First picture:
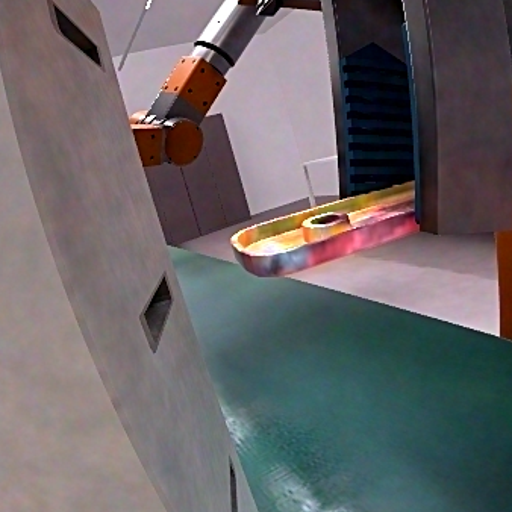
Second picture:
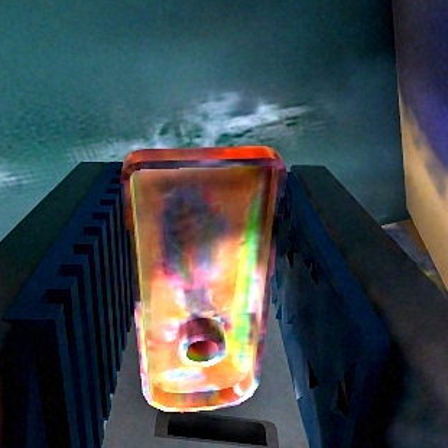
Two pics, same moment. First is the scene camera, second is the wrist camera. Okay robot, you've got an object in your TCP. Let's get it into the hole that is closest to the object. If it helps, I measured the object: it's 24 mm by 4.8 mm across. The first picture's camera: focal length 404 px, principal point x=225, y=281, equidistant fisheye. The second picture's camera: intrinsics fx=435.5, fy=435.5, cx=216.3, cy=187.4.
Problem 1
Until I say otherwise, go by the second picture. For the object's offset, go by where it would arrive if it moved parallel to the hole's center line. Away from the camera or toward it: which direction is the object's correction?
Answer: Away from the camera.
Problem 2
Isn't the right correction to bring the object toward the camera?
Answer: No
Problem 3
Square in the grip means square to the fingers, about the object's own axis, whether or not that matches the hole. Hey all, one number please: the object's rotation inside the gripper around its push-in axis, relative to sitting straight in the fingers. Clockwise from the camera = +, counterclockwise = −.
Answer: -5°
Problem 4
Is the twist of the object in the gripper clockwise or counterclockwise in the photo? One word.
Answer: counterclockwise
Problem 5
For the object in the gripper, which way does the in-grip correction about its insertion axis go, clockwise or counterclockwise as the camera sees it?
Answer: clockwise
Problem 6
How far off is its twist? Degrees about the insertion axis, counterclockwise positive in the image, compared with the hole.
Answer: +6
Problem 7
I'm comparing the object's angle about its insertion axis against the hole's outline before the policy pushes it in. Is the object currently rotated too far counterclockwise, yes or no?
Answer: Yes.
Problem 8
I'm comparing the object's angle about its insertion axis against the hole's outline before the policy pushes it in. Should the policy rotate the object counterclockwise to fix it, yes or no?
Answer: No.
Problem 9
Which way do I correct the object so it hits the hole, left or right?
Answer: right
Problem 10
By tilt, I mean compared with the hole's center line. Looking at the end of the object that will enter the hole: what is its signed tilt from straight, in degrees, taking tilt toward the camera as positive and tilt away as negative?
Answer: -3°
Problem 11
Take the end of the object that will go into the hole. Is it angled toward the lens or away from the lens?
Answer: Away from the lens
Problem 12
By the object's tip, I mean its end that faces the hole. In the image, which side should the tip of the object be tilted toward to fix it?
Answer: Left
